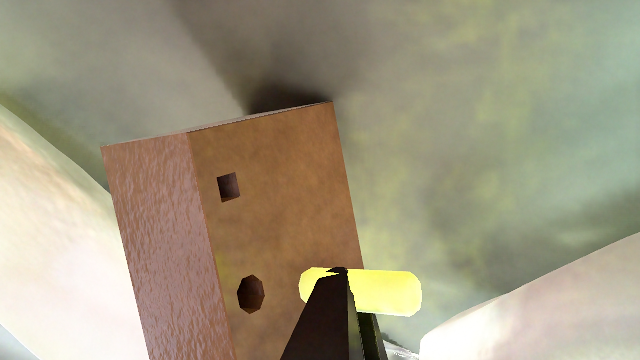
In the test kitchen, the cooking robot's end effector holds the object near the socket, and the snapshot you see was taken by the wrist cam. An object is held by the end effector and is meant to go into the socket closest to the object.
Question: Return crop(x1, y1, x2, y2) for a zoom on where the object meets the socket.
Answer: crop(200, 130, 430, 360)
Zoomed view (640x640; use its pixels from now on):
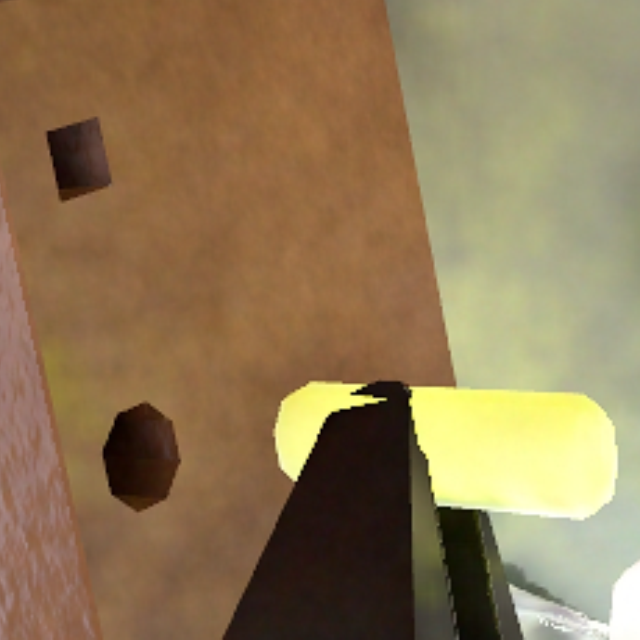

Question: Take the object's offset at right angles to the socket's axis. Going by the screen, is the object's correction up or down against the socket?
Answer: The correction is down on the screen.

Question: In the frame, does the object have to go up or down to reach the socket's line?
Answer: It has to go down in the frame.

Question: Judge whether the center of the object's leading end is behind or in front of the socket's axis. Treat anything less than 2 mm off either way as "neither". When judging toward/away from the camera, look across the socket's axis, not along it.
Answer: neither

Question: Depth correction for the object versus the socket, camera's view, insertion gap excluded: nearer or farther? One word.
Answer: nearer
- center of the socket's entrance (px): (142, 456)
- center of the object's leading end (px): (296, 436)
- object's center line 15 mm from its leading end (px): (441, 445)
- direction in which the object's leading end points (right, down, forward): [-0.76, 0.05, 0.65]
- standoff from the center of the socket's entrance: 17.2 mm
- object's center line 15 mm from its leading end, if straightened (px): (441, 444)
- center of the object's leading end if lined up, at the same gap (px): (288, 467)
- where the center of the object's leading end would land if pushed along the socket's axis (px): (149, 427)
